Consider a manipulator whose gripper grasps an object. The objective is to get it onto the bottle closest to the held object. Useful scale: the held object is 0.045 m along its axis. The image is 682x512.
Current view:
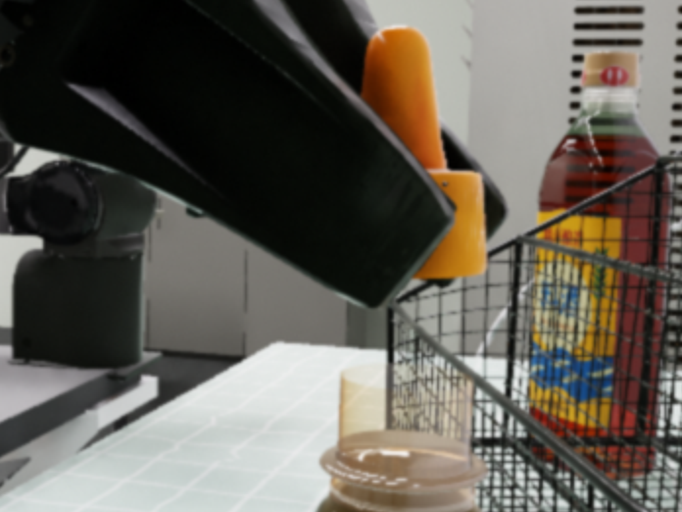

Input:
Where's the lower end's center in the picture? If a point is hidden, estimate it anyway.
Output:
(399, 272)

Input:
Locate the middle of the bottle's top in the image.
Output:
(403, 447)

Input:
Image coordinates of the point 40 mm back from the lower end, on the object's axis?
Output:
(398, 52)

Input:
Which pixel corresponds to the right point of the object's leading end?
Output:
(486, 271)

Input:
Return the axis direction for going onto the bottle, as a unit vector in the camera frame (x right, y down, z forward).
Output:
[-0.03, 1.00, 0.10]

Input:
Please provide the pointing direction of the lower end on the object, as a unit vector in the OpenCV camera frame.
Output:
[0.01, 1.00, 0.06]

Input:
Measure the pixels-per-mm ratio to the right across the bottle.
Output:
5.3

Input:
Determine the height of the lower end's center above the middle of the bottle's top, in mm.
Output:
34.2 mm

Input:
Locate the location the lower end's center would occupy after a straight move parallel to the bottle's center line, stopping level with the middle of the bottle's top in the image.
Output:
(392, 454)

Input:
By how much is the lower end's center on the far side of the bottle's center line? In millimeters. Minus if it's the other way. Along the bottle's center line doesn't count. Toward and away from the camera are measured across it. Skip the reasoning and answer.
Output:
-5.0

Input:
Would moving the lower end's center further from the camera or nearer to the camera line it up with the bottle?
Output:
Further

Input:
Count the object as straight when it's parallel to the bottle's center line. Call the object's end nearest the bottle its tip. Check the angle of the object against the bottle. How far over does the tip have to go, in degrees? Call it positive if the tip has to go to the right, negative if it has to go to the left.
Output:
-2°

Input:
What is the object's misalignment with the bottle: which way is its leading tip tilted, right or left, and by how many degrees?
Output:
Right, 2 degrees

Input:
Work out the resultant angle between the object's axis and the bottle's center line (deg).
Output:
3 degrees
